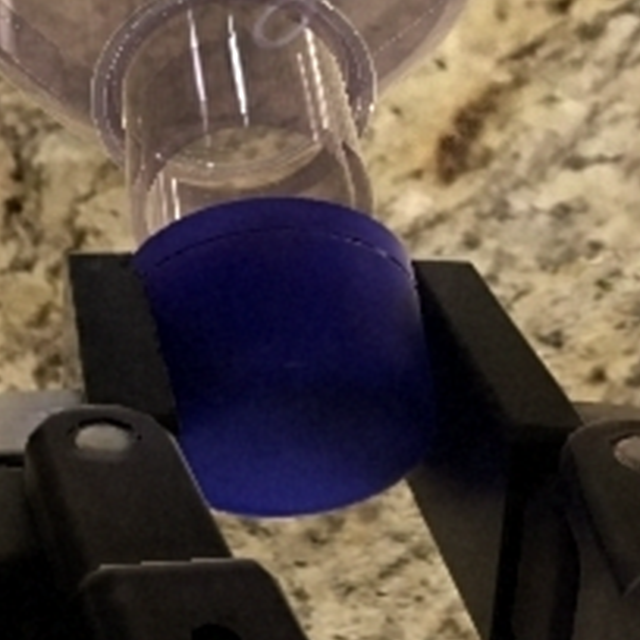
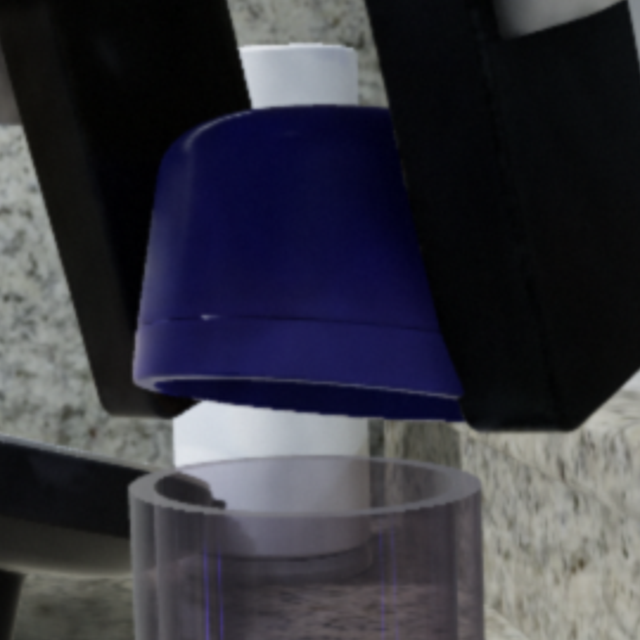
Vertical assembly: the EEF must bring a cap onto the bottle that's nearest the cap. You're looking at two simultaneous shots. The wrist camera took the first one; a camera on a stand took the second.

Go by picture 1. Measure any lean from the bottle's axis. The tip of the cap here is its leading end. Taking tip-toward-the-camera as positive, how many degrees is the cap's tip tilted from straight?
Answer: 13 degrees
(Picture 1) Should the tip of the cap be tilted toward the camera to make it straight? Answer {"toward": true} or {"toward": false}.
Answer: {"toward": false}
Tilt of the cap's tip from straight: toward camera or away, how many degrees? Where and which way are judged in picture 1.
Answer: Toward, 13°
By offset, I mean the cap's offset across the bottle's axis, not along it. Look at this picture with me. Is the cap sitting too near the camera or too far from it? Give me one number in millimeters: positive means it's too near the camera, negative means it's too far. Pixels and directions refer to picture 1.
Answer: -5.8 mm
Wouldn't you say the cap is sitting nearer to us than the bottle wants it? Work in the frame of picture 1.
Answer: No
